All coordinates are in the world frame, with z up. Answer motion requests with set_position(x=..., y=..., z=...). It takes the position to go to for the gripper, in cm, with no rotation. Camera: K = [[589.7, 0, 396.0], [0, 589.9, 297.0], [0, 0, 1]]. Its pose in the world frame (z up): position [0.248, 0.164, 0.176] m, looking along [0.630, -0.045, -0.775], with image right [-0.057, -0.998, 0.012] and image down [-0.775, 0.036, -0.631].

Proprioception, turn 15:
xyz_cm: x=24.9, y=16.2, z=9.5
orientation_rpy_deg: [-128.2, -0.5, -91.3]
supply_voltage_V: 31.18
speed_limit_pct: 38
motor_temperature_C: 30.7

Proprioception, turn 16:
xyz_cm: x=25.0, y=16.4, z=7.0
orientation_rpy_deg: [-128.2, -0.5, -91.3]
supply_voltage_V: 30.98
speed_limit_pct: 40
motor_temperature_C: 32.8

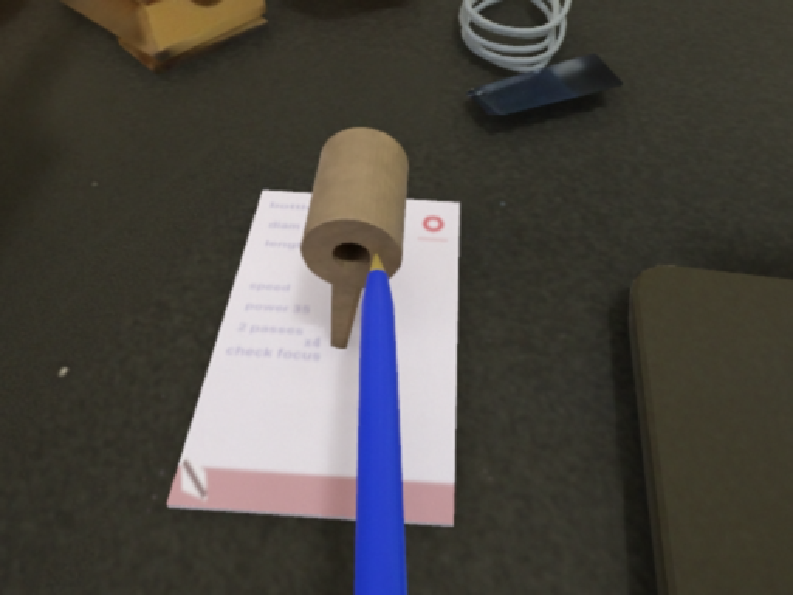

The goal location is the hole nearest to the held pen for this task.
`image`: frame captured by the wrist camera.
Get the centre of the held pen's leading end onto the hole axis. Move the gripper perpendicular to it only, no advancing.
set_position(x=25.1, y=17.1, z=6.8)
